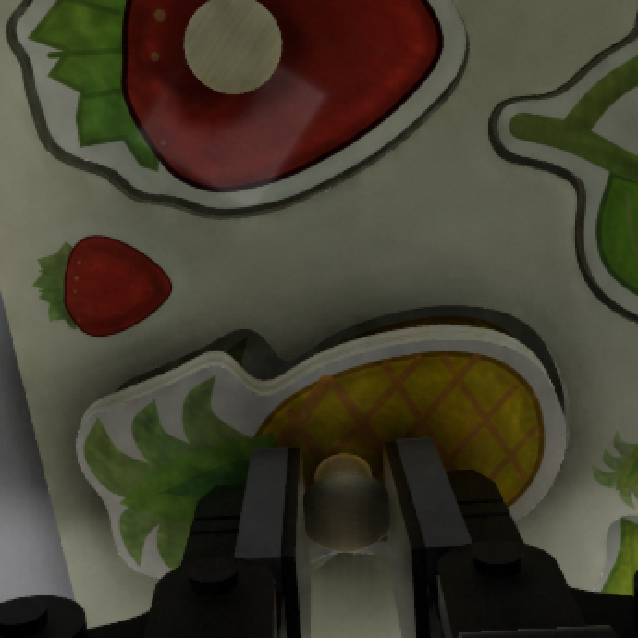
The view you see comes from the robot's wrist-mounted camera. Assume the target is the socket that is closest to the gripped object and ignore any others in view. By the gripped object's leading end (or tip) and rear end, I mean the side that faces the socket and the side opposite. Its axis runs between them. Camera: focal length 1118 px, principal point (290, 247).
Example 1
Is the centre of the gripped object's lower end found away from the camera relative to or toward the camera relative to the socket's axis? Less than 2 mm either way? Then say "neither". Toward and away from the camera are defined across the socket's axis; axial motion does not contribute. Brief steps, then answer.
Leading end at (324, 446), socket at (343, 446)
Gap along the axis ≈ 8.7 mm
Pushed straight in, it lands at (321, 426)
Its miss has a component of 23.5 px toward the camera
Scale that way ≈ 6.27 px/mm
Offset = 23.5 / 6.27 = 3.7 mm
=> Toward

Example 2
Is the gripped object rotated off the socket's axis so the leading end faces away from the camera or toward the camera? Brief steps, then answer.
Leading end at (324, 446)
10 mm back along its center line: (327, 491)
If it were straight, that would be at (328, 473)
The difference has a component of 19.0 px away from the camera
At about 6.97 px/mm, that's 19.0 / 6.97 = 2.7 mm
Its rear end leans asin(2.7 / 10) = 16° that way, so its leading end points toward the camera
=> Toward
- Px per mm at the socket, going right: 6.6
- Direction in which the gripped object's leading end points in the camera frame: [-0.01, -0.45, 0.89]
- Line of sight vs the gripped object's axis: 37 degrees
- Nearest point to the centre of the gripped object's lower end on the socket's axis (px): (347, 468)
